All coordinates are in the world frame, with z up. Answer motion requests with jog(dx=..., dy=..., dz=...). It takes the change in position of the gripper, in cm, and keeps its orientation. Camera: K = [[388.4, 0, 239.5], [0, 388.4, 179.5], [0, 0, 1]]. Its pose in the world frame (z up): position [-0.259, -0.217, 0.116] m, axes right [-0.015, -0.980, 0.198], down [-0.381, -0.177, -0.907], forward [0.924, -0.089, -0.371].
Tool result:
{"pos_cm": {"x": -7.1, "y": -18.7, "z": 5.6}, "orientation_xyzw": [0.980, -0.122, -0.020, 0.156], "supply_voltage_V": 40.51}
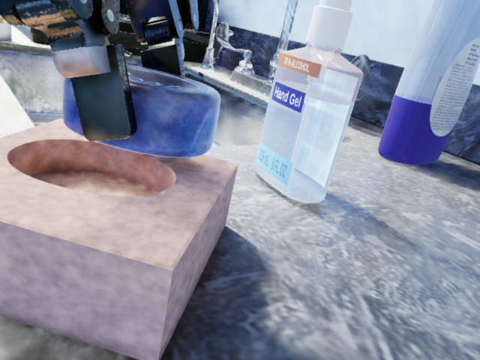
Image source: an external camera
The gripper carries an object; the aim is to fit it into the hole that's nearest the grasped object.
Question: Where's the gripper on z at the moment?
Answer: 5.6
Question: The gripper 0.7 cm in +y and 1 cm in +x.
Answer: jog(dx=1.0, dy=0.7, dz=0.0)
